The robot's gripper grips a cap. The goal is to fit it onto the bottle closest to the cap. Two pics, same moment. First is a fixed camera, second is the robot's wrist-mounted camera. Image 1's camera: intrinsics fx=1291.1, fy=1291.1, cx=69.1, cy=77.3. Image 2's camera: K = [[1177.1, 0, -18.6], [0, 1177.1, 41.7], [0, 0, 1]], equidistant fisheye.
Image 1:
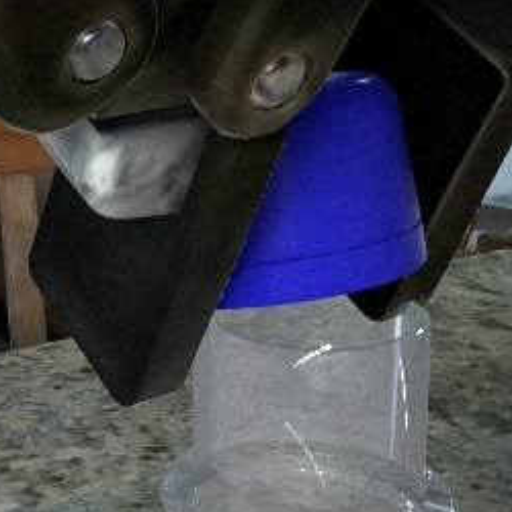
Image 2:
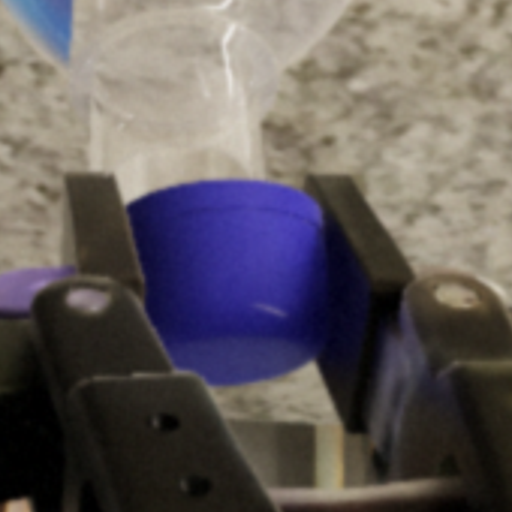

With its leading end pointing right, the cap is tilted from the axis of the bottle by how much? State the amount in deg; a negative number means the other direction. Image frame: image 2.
-1
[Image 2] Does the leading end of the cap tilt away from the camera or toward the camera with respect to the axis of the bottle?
Toward
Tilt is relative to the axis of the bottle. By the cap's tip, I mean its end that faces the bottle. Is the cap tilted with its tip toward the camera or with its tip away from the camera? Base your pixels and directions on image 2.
It's tilted 12° with its tip toward the camera.
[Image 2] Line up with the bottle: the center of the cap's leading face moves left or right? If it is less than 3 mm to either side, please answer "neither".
Left
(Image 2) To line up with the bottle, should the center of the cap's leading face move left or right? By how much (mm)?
5.1 mm left
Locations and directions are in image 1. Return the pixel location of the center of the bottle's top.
[310, 312]
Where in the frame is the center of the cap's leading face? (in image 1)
[282, 274]
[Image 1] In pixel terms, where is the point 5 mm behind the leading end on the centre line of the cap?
[274, 227]
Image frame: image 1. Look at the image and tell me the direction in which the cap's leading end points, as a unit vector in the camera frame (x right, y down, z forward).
[0.16, 0.99, 0.02]
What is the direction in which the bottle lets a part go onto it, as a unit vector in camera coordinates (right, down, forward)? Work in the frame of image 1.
[0.01, 0.99, 0.16]
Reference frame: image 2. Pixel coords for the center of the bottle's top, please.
[177, 196]
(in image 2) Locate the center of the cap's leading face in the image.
[214, 225]
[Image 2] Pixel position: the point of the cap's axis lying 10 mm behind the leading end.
[219, 293]
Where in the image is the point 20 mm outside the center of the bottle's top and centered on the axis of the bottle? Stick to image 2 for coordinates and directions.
[180, 317]
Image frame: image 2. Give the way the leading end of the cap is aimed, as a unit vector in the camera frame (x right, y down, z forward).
[0.03, -0.84, 0.54]
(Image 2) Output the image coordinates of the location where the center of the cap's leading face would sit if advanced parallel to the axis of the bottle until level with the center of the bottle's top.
[213, 194]
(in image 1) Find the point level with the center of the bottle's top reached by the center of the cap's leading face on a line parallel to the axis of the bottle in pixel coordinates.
[281, 323]
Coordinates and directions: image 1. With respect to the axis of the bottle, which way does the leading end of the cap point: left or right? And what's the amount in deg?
10 deg right
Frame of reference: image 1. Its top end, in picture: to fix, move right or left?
right
